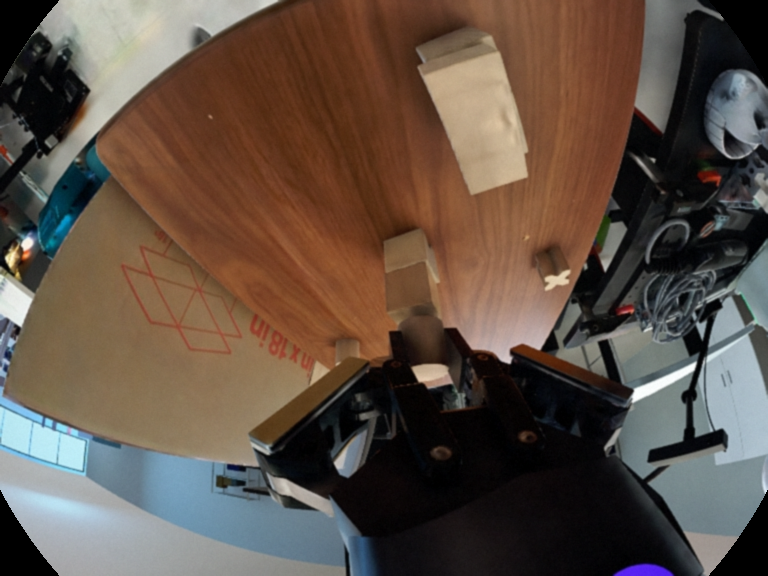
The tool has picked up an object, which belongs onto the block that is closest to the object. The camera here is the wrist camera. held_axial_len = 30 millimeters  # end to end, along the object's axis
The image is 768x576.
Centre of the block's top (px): (415, 317)
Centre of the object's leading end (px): (420, 327)
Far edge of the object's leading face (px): (421, 337)
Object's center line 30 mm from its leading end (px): (425, 373)
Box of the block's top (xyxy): [385, 301, 443, 331]
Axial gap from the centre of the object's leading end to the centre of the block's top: 8.3 mm
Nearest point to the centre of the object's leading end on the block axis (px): (417, 329)
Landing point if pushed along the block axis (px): (418, 315)
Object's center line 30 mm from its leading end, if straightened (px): (425, 374)

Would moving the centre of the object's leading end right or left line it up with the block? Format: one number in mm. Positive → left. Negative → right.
+1.8

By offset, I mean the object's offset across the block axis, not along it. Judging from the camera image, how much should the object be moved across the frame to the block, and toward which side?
1.8 mm toward the left

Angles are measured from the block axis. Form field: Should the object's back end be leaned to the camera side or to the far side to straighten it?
The back end should be leaned 2.9° to the far side.

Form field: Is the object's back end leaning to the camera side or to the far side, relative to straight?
The back end leans 2.9° to the camera side.
